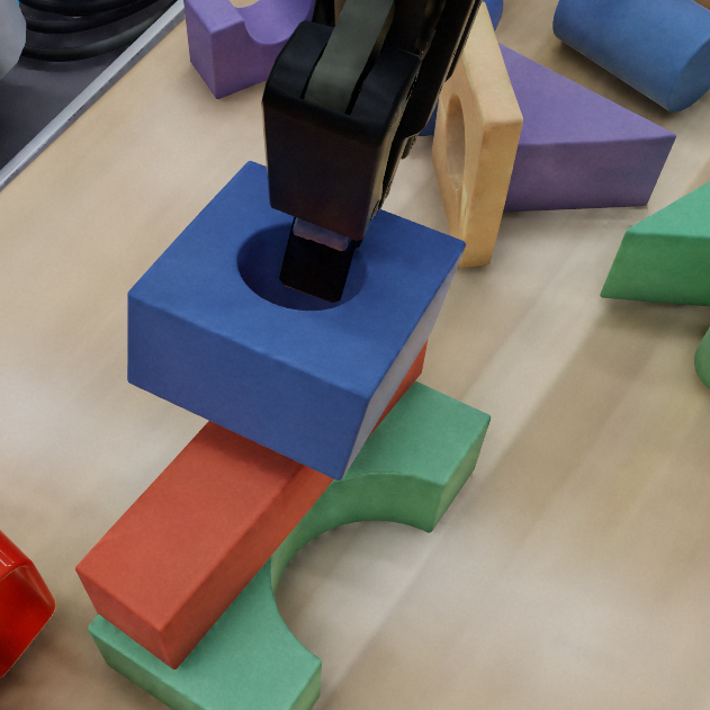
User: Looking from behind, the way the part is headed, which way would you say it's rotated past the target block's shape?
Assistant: Counterclockwise.
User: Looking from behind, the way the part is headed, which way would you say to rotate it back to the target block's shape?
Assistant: Clockwise.
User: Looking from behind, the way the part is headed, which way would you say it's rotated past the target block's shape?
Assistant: Counterclockwise.
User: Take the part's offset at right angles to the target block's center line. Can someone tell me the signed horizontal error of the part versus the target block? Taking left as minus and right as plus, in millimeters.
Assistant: +7.3 mm
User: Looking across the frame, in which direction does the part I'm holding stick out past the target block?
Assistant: To the right.
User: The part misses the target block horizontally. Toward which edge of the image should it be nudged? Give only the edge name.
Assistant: left
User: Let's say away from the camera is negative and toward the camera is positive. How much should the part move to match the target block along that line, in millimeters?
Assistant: +20.5 mm
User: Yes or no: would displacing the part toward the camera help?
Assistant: Yes
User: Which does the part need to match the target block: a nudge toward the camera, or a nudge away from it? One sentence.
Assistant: It needs a nudge toward the camera.
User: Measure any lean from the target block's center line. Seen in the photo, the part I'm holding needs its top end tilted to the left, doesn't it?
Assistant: Yes
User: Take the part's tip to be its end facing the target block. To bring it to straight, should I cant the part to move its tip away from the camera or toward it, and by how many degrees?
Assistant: Tip away from the camera, 6°
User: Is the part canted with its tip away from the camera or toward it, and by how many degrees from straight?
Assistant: Tip toward the camera, 6°
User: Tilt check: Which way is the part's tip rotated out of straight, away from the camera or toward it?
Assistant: The tip is rotated 6° toward the camera.
